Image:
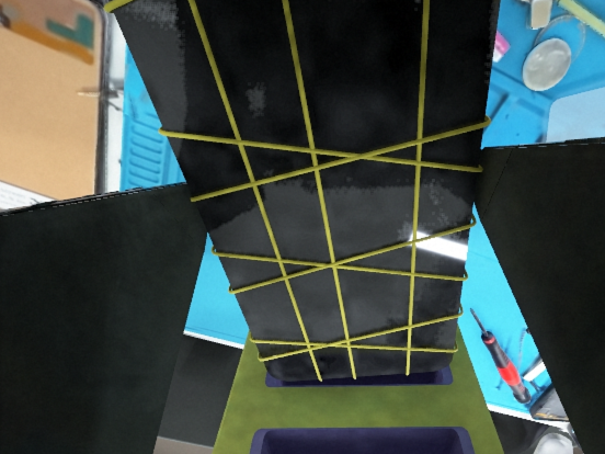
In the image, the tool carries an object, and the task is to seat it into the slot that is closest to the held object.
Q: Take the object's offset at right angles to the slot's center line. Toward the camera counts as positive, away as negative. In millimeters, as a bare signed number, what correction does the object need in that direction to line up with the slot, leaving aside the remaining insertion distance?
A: -11
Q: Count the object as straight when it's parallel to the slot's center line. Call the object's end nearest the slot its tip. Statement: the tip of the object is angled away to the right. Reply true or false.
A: true
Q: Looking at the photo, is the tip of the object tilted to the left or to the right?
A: To the right.
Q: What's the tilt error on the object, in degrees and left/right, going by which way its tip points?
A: 5° right
